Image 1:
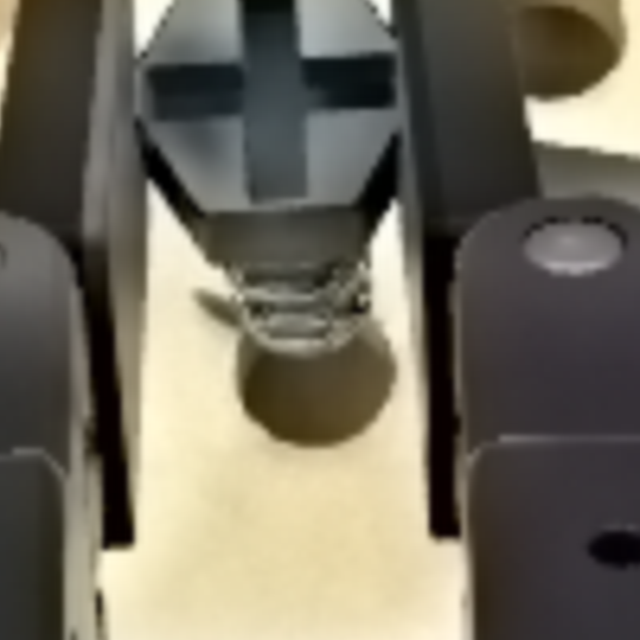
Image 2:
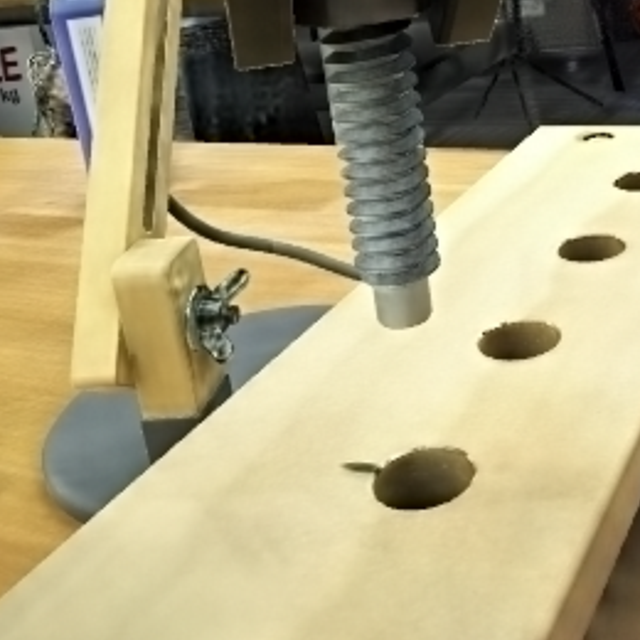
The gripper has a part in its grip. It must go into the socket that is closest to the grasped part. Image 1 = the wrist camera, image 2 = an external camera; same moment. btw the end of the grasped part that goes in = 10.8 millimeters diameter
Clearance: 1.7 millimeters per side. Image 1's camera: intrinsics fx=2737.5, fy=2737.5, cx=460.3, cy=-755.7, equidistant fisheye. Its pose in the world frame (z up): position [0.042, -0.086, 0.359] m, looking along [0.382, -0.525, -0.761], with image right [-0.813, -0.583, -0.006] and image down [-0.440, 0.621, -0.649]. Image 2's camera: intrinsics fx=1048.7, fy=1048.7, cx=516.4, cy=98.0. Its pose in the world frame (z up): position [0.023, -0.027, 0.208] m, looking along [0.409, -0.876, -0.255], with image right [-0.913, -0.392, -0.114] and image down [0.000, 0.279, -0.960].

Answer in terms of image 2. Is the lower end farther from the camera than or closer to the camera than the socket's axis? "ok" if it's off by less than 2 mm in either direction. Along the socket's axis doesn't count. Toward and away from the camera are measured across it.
closer

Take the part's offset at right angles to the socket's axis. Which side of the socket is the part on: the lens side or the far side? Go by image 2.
the lens side

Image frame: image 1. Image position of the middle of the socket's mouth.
[314, 369]

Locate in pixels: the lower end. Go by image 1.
[305, 317]

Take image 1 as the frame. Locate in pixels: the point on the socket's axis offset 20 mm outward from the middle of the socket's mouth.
[301, 300]

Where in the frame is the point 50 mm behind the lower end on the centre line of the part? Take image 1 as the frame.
[273, 94]

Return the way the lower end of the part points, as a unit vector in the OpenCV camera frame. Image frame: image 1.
[-0.01, 0.63, 0.78]

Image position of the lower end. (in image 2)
[405, 317]

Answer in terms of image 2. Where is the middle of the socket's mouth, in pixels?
[423, 476]

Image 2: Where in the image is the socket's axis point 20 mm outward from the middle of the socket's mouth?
[403, 348]

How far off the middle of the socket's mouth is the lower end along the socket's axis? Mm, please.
26.1 mm

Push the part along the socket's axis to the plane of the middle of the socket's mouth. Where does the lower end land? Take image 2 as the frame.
[432, 489]

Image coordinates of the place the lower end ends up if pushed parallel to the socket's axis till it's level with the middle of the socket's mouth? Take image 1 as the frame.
[322, 406]
